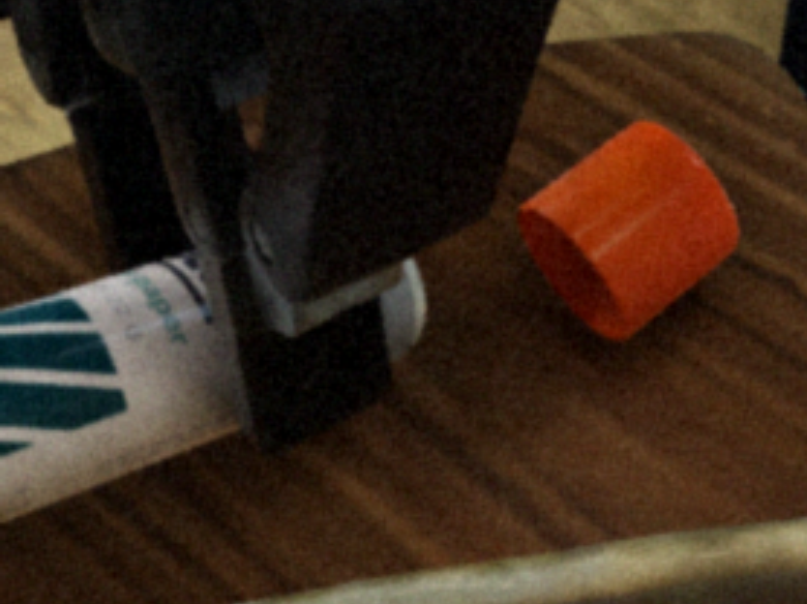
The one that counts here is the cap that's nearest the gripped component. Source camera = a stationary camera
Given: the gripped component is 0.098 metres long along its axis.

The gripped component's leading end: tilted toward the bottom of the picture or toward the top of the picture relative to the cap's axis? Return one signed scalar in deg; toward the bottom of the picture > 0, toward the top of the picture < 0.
15
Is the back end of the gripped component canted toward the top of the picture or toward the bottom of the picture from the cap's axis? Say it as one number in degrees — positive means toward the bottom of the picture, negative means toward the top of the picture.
-15
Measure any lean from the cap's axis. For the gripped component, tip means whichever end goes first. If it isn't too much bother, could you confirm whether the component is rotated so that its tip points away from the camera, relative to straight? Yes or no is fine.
Yes
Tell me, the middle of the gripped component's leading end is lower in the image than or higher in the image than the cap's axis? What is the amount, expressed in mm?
Higher, 17.0 mm
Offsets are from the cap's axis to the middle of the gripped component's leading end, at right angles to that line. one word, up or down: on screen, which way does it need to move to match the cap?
down
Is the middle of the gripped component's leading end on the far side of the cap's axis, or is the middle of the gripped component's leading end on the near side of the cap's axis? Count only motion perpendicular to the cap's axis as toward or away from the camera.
Far side
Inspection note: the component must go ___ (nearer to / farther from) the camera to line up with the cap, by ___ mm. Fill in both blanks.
Nearer to, 4.3 mm
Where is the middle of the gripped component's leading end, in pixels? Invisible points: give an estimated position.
(388, 279)
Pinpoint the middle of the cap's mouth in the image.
(571, 275)
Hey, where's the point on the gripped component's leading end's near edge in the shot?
(419, 260)
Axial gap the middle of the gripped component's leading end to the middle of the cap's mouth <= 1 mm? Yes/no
No
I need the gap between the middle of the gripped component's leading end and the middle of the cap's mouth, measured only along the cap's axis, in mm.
22.7 mm
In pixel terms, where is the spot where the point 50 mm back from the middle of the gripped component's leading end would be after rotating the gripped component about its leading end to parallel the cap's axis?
(114, 483)
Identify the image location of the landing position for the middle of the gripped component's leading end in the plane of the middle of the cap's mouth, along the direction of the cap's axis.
(500, 195)
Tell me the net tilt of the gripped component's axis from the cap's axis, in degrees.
24°
